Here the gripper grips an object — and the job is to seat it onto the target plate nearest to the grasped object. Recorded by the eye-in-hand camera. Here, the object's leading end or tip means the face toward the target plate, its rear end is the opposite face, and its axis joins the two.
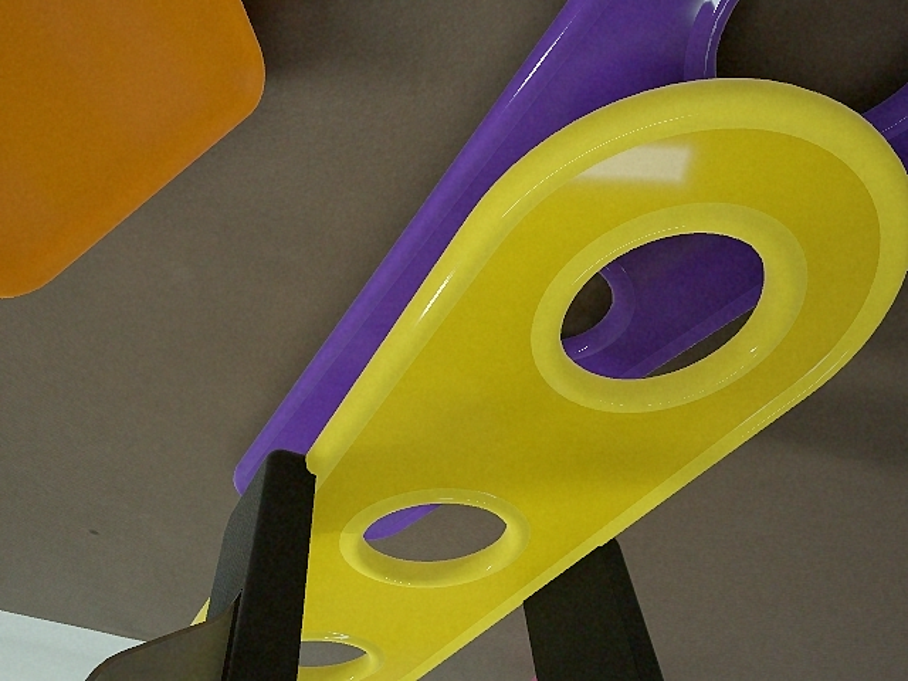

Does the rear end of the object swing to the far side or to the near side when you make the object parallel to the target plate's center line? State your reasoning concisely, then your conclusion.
If it were straight, the object would be seen about 67° from end-on
It's seen about 59° from end-on
Its rear end leans 67 - 59 = 8° to the near side, so its leading end points to the far side
Answer: far side

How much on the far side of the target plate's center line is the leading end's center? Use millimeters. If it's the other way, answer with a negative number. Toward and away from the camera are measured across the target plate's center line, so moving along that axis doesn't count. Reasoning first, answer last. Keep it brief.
Leading end at [435, 523], target plate at [460, 380]
Gap along the axis ≈ 30.1 mm
Pushed straight on, it lands at [459, 378]
Its miss has a component of 1.9 px to the near side
Scale that way ≈ 3.03 px/mm
Offset = 1.9 / 3.03 = 0.6 mm
Answer: -0.6

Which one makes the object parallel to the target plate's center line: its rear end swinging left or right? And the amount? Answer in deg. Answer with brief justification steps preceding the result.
Leading end at [435, 523]
10 mm back along its center line: [438, 582]
If it were straight, that would be at [424, 584]
The difference has a component of 13.2 px right
At about 6.53 px/mm, that's 13.2 / 6.53 = 2.0 mm
Its rear end leans asin(2.0 / 10) = 12° that way, so its leading end points left
Answer: 12° left

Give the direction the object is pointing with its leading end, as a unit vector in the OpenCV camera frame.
[-0.08, -0.67, 0.73]

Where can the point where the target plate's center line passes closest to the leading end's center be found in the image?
[436, 525]
